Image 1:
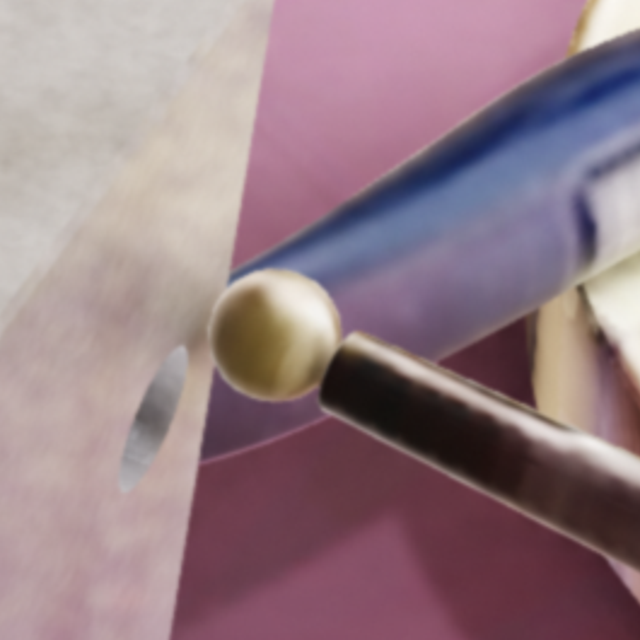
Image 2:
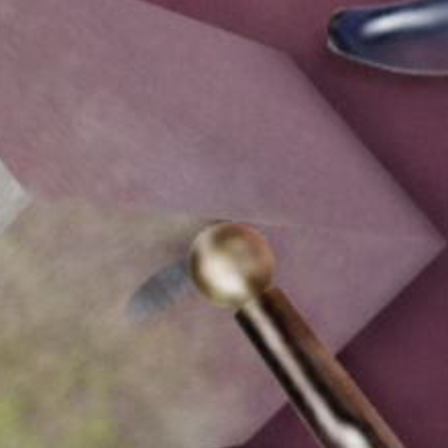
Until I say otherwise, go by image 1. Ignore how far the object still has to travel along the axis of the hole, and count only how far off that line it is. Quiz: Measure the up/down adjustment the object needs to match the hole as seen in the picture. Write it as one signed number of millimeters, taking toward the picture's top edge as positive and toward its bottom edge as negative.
-9 mm
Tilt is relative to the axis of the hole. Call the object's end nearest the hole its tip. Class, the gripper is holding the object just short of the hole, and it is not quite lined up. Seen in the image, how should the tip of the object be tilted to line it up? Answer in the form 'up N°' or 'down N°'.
down 3°
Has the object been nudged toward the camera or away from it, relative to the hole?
Away from it
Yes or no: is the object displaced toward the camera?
No
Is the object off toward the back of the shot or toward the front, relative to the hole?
Toward the back
